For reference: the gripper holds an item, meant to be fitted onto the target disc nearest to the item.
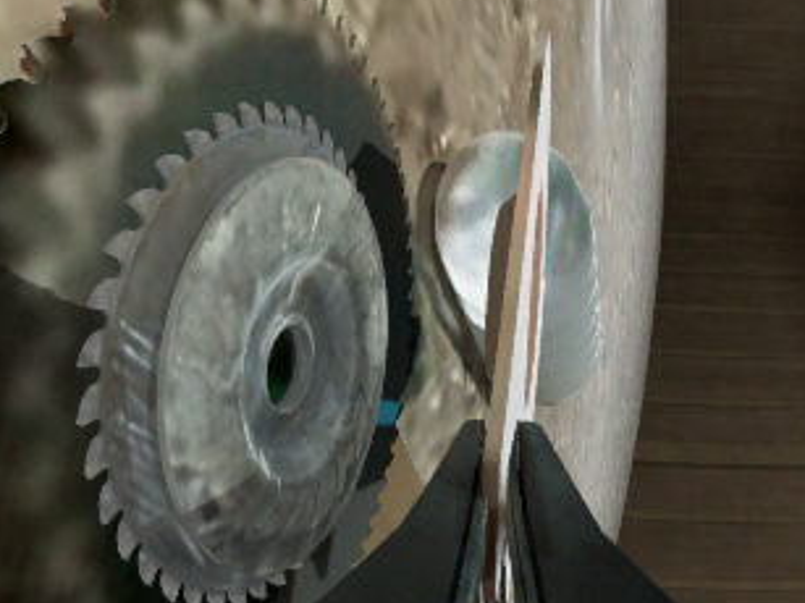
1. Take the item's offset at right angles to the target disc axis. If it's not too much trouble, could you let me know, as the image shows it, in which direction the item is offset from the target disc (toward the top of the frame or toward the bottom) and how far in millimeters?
Toward the top of the frame, 19 mm
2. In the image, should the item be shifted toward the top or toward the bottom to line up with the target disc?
Toward the bottom
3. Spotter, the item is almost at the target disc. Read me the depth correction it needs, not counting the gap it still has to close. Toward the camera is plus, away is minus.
+13 mm
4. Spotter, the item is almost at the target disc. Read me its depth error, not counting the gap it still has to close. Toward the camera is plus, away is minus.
-13 mm
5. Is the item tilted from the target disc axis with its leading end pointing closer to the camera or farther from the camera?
closer
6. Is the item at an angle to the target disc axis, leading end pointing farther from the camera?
no
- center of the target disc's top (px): (308, 359)
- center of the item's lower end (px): (496, 292)
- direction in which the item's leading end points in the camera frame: [-0.99, -0.06, 0.11]
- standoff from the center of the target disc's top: 3.7 cm
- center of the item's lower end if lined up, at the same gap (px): (473, 381)
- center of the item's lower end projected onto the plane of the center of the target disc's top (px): (344, 280)
